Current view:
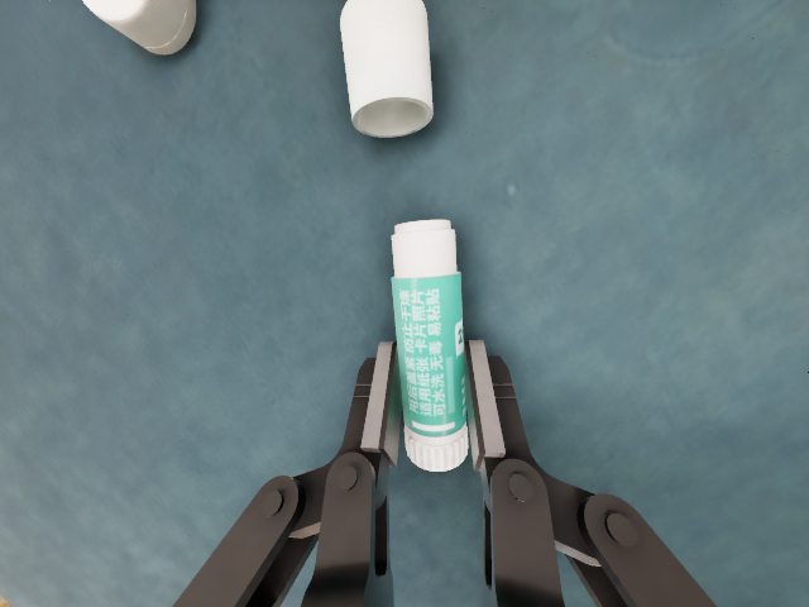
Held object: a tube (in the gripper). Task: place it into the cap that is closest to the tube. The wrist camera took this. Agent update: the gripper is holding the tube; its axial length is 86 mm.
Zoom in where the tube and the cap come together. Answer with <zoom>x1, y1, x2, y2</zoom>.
<zoom>210, 0, 660, 450</zoom>
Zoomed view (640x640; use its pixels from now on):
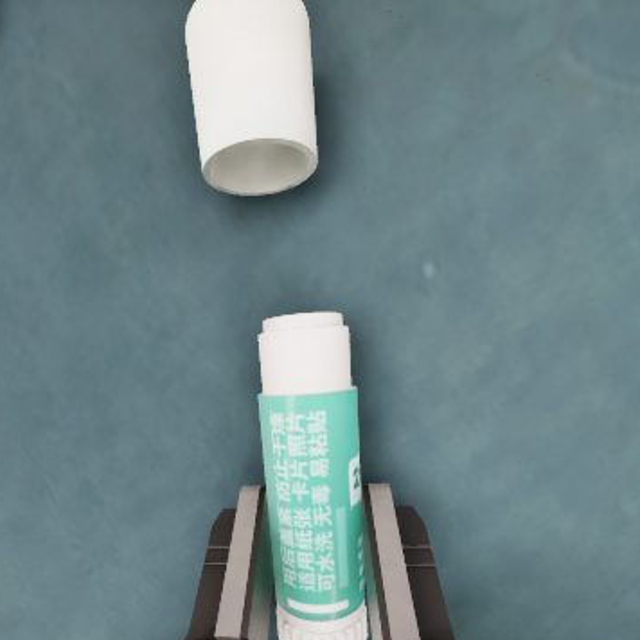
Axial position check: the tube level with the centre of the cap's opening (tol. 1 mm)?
no
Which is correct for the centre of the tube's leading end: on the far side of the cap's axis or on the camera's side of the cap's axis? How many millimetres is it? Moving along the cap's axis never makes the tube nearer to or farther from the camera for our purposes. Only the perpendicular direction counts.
0 mm
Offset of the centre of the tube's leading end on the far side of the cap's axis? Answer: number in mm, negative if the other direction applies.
0
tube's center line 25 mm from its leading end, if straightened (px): (310, 421)
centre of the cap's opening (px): (260, 171)
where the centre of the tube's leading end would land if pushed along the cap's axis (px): (290, 167)
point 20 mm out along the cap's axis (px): (269, 269)
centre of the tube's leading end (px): (302, 318)
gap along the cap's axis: 32 mm
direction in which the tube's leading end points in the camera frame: [-0.08, -0.98, -0.18]
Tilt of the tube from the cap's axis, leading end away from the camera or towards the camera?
away
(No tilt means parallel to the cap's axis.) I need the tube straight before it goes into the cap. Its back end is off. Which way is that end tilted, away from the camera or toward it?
Toward the camera.
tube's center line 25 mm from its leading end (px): (308, 422)
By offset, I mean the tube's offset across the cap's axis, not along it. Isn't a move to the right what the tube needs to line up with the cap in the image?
No
